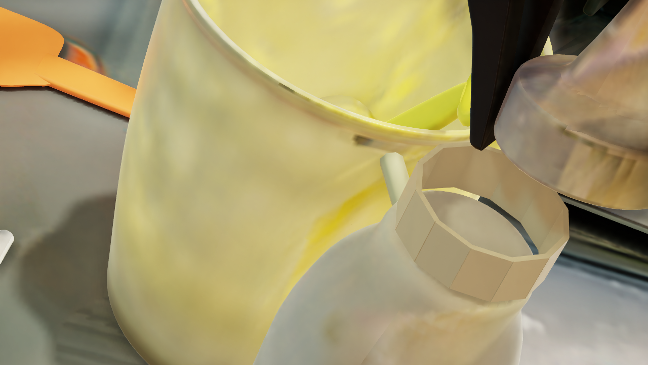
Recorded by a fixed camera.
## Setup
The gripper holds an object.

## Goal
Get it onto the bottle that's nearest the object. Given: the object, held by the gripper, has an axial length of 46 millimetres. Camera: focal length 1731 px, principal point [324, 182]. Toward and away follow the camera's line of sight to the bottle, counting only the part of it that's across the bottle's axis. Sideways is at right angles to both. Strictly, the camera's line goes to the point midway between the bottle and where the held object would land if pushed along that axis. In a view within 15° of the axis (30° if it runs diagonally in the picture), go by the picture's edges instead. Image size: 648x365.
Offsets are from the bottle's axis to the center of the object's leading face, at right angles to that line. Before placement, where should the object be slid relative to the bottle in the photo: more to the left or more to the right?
It should be slid more to the left.

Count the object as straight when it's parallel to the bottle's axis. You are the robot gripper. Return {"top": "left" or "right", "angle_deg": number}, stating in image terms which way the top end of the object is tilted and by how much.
{"top": "left", "angle_deg": 8}

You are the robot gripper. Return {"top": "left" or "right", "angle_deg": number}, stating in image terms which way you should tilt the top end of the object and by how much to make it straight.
{"top": "right", "angle_deg": 8}

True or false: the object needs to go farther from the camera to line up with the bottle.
False

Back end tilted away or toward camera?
away

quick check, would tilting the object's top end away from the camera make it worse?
yes

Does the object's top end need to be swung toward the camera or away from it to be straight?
The top end needs to be swung toward the camera.
